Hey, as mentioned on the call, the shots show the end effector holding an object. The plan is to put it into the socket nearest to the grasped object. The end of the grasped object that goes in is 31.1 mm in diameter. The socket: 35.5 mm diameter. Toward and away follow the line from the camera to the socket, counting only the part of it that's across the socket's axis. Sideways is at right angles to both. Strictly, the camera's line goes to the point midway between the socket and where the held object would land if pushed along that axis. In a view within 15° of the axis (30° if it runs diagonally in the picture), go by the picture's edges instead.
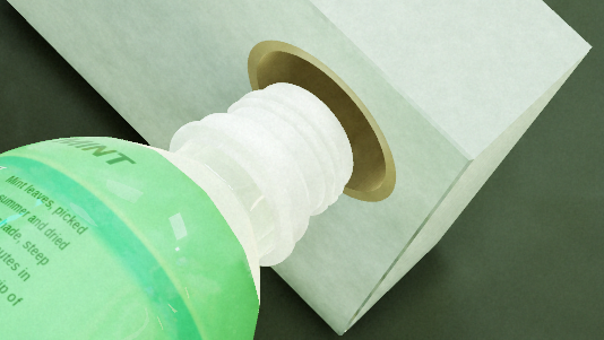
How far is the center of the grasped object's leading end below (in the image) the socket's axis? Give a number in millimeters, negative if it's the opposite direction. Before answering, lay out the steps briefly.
Leading end at [305, 136], socket at [319, 122]
Gap along the axis ≈ 4.3 mm
Pushed straight in, it lands at [320, 123]
Its miss has a component of 1.0 px down in the image
Scale that way ≈ 4.94 px/mm
Offset = 1.0 / 4.94 = 0.2 mm
Answer: 0.2

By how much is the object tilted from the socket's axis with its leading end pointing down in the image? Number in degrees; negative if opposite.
3

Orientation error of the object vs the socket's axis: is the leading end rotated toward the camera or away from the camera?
away
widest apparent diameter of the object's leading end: 125 px
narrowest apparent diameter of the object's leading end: 71 px
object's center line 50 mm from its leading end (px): [129, 274]
